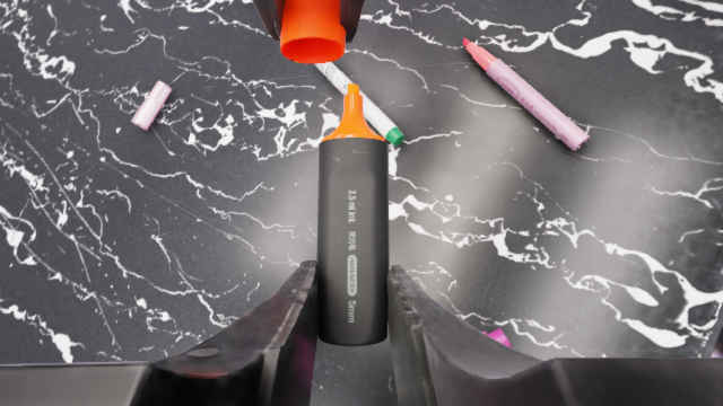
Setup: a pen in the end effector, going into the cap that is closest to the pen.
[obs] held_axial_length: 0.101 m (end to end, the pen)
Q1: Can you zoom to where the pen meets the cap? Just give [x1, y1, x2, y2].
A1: [250, 0, 470, 220]
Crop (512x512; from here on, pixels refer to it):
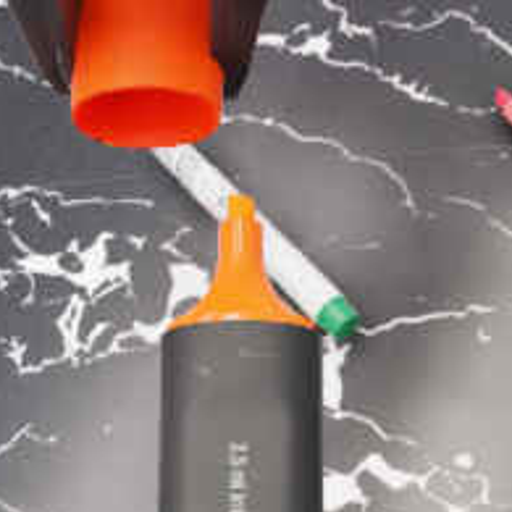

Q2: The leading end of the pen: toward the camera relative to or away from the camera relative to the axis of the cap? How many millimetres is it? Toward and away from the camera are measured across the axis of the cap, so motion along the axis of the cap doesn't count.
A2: Away, 0.5 mm

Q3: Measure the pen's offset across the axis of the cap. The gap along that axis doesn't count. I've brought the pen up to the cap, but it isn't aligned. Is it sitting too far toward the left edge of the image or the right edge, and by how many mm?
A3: The right edge, 17.1 mm

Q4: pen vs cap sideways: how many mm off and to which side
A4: 17.1 mm, right

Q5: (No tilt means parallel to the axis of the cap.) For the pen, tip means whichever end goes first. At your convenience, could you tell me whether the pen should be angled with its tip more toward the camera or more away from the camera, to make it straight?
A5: Away

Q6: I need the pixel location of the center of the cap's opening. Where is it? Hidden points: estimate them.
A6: [146, 118]

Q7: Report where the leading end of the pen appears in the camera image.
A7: [241, 193]

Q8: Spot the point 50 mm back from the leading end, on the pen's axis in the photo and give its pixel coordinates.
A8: [240, 470]

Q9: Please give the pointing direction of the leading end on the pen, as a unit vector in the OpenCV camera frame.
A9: [0.00, -0.97, 0.23]

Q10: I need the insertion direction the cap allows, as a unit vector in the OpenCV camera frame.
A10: [0.00, -0.95, 0.31]

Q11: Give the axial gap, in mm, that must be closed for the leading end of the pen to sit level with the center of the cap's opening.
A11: 14.1 mm

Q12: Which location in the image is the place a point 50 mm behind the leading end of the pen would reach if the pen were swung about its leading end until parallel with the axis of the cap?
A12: [238, 463]

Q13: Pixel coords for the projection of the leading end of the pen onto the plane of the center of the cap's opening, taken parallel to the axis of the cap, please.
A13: [241, 126]

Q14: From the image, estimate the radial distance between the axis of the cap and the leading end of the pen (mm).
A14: 17.1 mm
